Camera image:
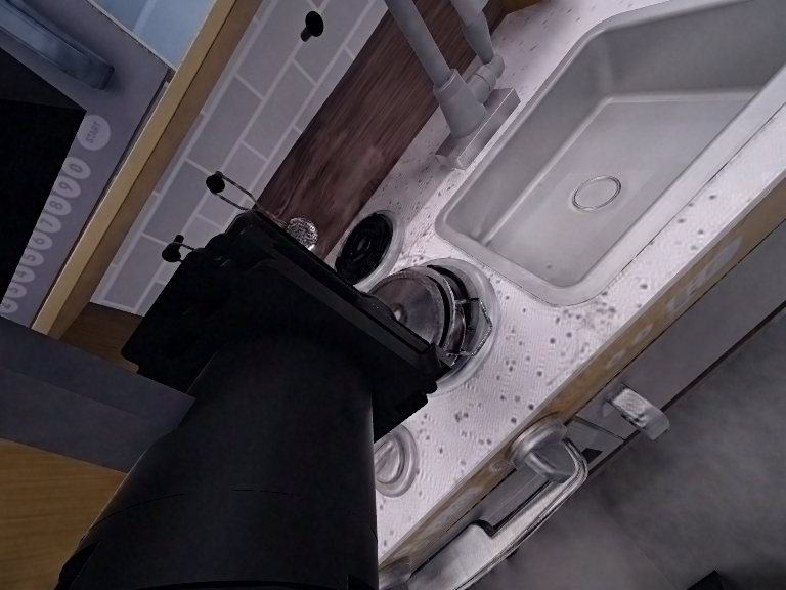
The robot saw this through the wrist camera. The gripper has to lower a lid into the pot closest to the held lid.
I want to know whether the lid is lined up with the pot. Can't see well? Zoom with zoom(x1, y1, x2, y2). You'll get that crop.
zoom(220, 220, 490, 490)
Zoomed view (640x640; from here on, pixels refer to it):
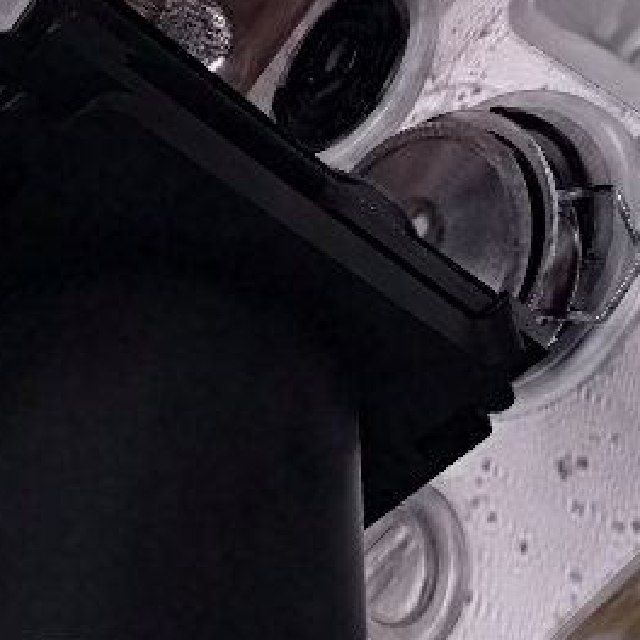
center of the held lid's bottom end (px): (404, 250)
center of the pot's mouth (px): (420, 243)
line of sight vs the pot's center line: 46°
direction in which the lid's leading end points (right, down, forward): [0.62, 0.38, 0.69]
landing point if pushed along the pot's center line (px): (416, 256)
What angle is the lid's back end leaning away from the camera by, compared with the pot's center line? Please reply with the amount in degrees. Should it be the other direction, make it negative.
-3
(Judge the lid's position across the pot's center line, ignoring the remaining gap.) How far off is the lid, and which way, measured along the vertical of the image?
4.6 mm toward the bottom
